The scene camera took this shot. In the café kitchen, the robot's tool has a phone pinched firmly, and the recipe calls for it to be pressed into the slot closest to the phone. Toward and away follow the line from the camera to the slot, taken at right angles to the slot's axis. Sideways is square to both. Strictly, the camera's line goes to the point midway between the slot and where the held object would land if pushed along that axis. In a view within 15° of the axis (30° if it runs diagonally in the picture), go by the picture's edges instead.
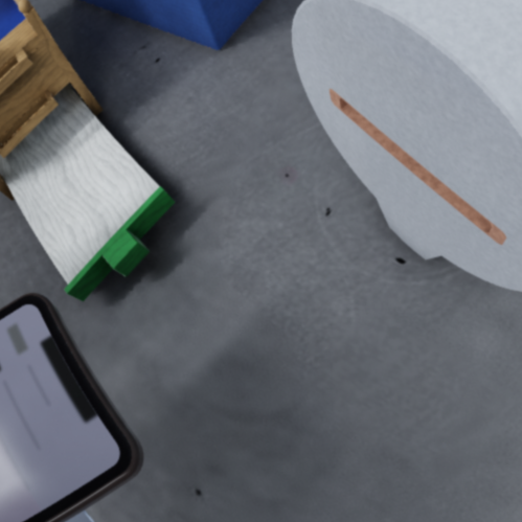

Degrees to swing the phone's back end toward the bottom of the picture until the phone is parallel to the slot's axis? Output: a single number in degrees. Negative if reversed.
+3

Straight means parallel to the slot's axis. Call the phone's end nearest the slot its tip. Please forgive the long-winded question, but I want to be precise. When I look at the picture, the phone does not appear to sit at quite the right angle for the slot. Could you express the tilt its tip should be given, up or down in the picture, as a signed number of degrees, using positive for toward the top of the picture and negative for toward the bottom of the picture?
+3°

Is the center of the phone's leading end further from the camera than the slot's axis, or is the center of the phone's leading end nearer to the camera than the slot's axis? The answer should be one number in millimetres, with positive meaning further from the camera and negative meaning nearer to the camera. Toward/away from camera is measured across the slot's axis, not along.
+2

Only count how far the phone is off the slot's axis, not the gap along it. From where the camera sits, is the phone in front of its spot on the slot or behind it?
behind

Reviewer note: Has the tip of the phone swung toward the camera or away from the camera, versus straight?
The tip has swung 14° away from the camera.

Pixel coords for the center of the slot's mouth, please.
(409, 162)

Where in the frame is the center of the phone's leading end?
(90, 369)

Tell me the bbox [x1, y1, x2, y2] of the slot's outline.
[340, 98, 491, 232]

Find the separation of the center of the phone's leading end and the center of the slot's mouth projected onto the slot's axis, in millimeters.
145 mm

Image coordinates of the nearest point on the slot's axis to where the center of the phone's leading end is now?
(116, 404)

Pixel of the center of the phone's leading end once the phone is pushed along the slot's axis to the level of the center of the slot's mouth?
(382, 134)
